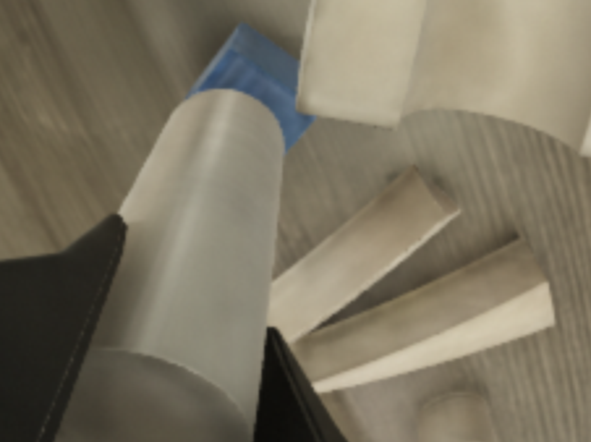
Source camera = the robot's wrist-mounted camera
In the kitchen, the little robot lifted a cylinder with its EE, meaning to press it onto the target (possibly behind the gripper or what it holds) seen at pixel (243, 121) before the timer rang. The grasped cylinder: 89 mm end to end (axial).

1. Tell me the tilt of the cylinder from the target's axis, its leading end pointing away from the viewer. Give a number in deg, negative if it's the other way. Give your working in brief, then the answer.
Leading end at [223, 145]
50 mm back along its center line: [187, 263]
If it were straight, that would be at [183, 260]
The difference has a component of 1.3 px away from the viewer
At about 4.57 px/mm, that's 1.3 / 4.57 = 0.3 mm
Its tail end leans asin(0.3 / 50) = 0° that way
So: 0
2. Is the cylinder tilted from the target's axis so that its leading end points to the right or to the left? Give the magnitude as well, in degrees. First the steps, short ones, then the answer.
Leading end at [223, 145]
50 mm back along its center line: [187, 263]
If it were straight, that would be at [183, 260]
The difference has a component of 4.3 px to the right
At about 5.84 px/mm, that's 4.3 / 5.84 = 0.7 mm
Its tail end leans asin(0.7 / 50) = 1° that way, so its leading end points to the left
So: left, 1 degree
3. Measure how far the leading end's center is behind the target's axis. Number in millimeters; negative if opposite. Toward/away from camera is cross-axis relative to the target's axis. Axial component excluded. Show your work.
Leading end at [223, 145], target at [243, 121]
Gap along the axis ≈ 13.9 mm
Pushed straight on, it lands at [230, 123]
Its miss has a component of 5.6 px away from the viewer
Scale that way ≈ 3.51 px/mm
Offset = 5.6 / 3.51 = 1.6 mm
So: 1.6
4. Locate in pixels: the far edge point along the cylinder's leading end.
[208, 194]
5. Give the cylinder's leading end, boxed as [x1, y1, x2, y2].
[164, 88, 284, 197]
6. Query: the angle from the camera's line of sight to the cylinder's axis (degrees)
26 degrees
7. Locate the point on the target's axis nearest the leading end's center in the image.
[237, 143]
